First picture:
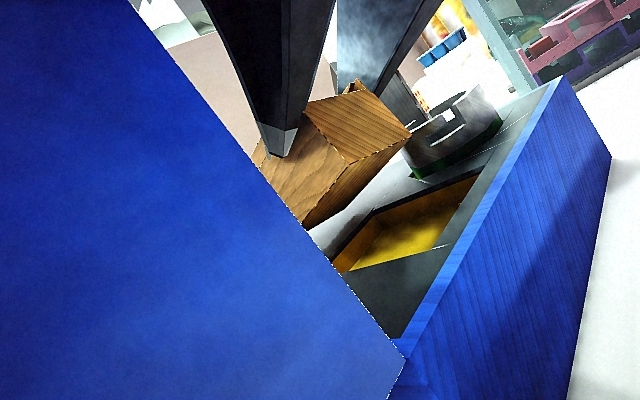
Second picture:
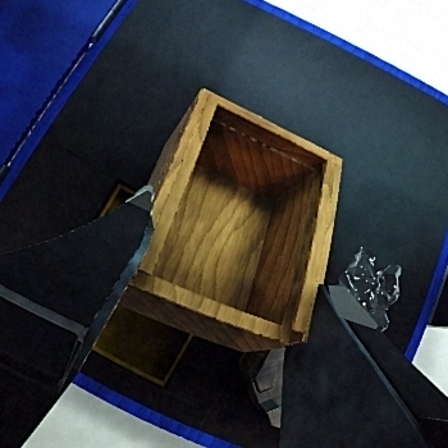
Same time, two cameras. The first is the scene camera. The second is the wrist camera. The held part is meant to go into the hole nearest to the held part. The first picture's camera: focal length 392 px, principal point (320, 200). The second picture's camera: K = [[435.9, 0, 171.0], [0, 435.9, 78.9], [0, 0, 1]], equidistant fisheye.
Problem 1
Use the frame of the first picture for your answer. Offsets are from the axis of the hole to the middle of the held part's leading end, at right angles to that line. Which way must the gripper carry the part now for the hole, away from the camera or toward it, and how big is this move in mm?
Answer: Toward the camera, 22.1 mm.
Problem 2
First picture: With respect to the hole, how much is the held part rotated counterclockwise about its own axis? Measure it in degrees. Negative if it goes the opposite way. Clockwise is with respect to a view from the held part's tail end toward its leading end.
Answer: +6
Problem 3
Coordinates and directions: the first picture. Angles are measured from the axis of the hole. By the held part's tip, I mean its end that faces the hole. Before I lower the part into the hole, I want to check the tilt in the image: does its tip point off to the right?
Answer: Yes
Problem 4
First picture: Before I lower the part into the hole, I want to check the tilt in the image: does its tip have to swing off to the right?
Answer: No
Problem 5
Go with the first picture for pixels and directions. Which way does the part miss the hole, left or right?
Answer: left
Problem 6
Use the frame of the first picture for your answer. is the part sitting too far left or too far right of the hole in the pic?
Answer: too far left
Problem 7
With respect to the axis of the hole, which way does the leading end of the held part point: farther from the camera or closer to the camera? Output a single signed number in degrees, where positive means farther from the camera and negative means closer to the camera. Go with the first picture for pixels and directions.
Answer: -18
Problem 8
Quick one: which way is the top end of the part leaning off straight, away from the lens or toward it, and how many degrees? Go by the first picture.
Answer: Away from the lens, 18°
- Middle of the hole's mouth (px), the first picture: (392, 225)
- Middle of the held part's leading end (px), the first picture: (346, 191)
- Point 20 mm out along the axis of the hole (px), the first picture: (361, 179)
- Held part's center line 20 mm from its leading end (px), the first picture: (316, 156)
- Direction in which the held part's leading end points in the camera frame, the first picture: [0.63, 0.75, -0.20]
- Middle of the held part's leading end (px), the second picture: (202, 245)
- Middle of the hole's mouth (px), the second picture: (139, 285)
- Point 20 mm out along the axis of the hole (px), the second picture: (137, 287)
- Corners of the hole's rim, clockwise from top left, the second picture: (117, 179), (244, 245), (164, 391), (34, 318)
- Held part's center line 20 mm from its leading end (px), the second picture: (230, 226)
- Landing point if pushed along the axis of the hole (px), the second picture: (197, 248)
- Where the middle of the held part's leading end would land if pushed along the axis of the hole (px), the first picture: (368, 223)
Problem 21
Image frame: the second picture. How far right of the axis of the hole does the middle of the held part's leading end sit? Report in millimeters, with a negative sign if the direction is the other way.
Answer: +19.3
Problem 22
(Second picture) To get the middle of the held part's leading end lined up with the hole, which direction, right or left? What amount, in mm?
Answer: 19.3 mm left
